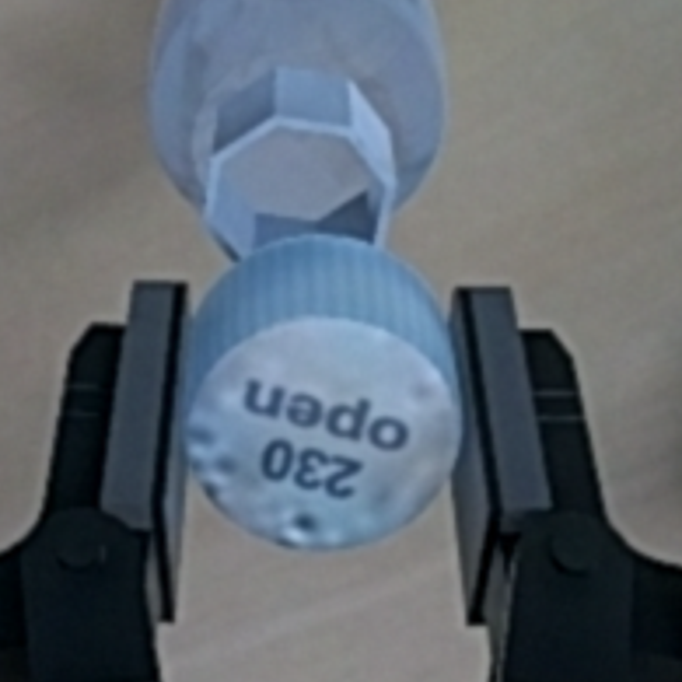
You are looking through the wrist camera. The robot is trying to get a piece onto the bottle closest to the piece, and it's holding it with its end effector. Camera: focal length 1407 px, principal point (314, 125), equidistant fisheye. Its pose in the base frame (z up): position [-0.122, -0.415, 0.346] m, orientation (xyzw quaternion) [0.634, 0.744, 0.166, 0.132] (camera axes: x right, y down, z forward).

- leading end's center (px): (318, 353)
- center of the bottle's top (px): (298, 205)
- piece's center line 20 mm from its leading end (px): (322, 430)
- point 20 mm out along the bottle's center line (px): (298, 276)
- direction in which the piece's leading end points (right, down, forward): [-0.02, -0.30, 0.95]
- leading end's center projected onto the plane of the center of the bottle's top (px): (315, 251)

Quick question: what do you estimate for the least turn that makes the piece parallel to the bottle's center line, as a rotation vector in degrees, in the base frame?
[-1, 7, 0]

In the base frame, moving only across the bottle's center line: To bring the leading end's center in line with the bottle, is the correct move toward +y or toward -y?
-y

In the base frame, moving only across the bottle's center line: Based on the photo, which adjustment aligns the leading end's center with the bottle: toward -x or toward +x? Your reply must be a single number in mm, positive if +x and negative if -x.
-7.1

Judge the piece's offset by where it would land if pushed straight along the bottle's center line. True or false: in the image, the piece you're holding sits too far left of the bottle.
False

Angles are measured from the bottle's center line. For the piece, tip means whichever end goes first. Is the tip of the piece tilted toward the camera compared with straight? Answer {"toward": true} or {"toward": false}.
{"toward": false}

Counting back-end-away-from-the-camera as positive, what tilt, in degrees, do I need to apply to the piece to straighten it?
7 degrees

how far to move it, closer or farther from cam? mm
closer, 7.7 mm

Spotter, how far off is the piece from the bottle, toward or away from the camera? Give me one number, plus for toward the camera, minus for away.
-7.7 mm
